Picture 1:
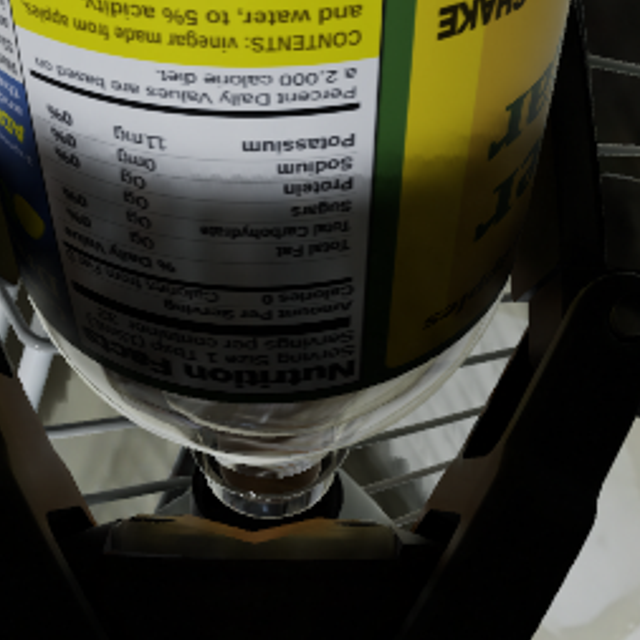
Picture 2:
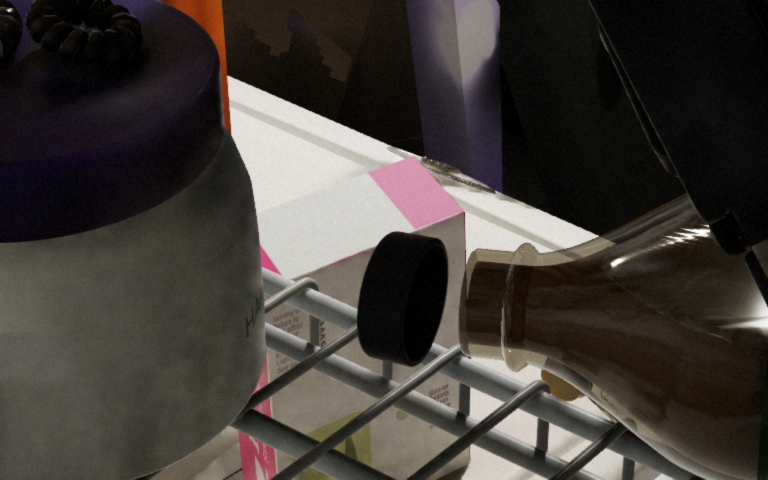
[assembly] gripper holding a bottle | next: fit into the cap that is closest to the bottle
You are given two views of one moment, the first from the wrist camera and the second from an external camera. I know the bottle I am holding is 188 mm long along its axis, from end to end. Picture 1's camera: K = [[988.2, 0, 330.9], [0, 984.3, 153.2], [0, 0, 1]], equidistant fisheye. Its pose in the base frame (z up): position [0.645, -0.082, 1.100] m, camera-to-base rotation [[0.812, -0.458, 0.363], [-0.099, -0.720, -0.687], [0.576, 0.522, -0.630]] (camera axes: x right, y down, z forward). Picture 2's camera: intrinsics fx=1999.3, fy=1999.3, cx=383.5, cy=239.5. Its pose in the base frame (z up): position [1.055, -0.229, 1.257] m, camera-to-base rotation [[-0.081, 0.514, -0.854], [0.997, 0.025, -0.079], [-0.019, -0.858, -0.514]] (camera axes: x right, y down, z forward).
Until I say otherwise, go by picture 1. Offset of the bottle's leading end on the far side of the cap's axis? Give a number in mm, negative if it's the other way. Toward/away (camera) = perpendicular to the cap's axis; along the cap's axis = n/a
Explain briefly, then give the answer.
Picture 1: leading end at (270, 465), cap at (268, 486)
Picture 2: leading end at (468, 301), cap at (425, 302)
Let g be the gap along the axis, d the offset away from picture 1's camera, and s the offset to the right in picture 1
s ≈ -0.4 mm
In picture 1 it looks 4.1 mm out along the axis: 0.6 g + 0.8 d = 4.1
In picture 2 it looks 9.5 mm out along the axis: 0.95 g - 0.04 d - 0.31 s = 9.5
Solving: g = 9.8 mm, d = -2.2 mm
Answer: -2.2
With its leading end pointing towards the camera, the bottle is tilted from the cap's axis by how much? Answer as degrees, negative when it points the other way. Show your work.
Leading end at (270, 465)
50 mm back along its center line: (268, 286)
If it were straight, that would be at (306, 266)
The difference has a component of 24.0 px closer to the camera
At about 4.25 px/mm, that's 24.0 / 4.25 = 5.6 mm
Its tail end leans asin(5.6 / 50) = 6° that way, so its leading end points farther from the camera
Answer: -6
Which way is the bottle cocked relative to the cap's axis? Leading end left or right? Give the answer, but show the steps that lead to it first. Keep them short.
Leading end at (270, 465)
50 mm back along its center line: (268, 286)
If it were straight, that would be at (306, 266)
The difference has a component of 33.8 px left
At about 6.59 px/mm, that's 33.8 / 6.59 = 5.1 mm
Its tail end leans asin(5.1 / 50) = 6° that way, so its leading end points right
Answer: Right
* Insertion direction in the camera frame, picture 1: [-0.15, 0.82, 0.55]
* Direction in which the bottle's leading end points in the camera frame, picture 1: [-0.04, 0.77, 0.63]
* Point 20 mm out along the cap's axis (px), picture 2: (508, 319)
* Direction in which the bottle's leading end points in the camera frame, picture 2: [-0.97, -0.09, 0.22]
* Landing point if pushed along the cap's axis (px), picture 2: (428, 293)
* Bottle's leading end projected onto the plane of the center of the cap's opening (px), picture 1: (264, 495)
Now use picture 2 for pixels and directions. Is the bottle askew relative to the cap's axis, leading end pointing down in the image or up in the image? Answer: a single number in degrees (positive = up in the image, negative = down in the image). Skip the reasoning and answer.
-6
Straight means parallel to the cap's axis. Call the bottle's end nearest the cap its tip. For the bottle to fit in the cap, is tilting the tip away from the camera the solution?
Yes
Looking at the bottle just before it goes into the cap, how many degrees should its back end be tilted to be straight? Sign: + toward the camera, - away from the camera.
+7°
